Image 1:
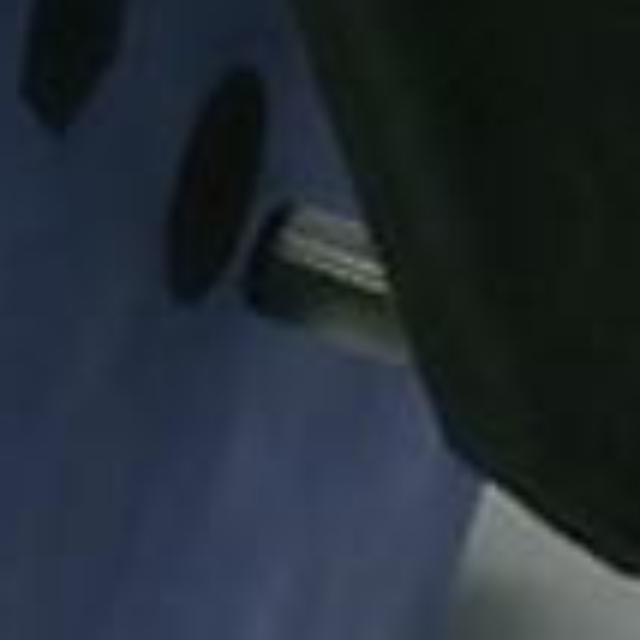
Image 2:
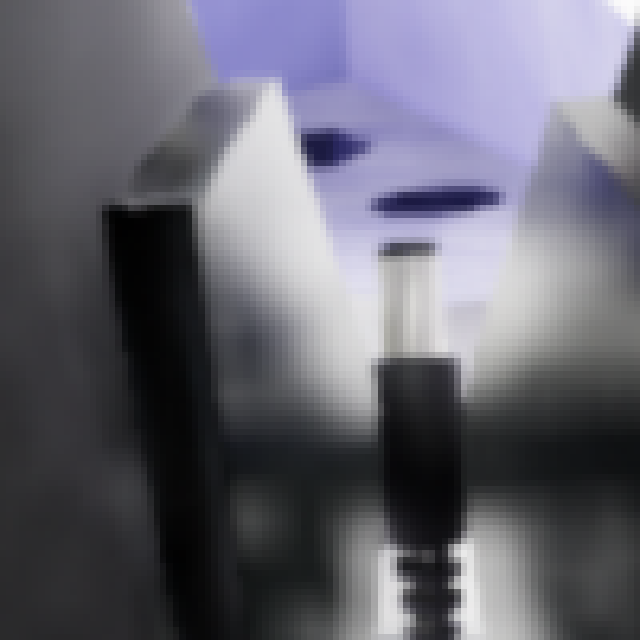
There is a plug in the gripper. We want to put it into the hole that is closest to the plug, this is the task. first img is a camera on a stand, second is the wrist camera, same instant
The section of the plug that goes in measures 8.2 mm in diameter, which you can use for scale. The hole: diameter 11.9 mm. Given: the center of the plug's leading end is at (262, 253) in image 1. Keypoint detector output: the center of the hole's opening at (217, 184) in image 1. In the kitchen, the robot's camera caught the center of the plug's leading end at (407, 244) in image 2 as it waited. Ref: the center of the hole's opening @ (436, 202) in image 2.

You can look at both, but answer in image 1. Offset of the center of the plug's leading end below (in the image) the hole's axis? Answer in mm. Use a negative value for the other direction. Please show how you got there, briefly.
Leading end at (262, 253), hole at (217, 184)
Gap along the axis ≈ 3.5 mm
Pushed straight in, it lands at (194, 234)
Its miss has a component of 54.9 px down in the image
Scale that way ≈ 21.26 px/mm
Offset = 54.9 / 21.26 = 2.6 mm
Answer: +2.6
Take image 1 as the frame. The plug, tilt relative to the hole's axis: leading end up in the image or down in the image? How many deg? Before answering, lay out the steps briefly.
Leading end at (262, 253)
10 mm back along its center line: (465, 325)
If it were straight, that would be at (466, 309)
The difference has a component of 15.5 px down in the image
At about 21.99 px/mm, that's 15.5 / 21.99 = 0.7 mm
Its back end leans asin(0.7 / 10) = 4° that way, so its leading end points up in the image
Answer: 4° up
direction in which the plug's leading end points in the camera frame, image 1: [-0.89, -0.31, 0.34]
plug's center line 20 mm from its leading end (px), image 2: (421, 469)
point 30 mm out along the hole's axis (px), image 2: (461, 542)
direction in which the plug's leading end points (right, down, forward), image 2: [-0.06, -1.00, -0.02]
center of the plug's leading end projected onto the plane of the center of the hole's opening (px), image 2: (404, 206)
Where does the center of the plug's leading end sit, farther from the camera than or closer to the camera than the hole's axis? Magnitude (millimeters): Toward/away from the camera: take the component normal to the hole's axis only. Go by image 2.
0.6 mm farther
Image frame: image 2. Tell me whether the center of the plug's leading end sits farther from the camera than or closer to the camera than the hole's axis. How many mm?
0.6 mm farther
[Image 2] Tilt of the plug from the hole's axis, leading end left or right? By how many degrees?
1° right
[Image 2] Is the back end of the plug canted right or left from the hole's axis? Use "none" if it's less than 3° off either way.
none
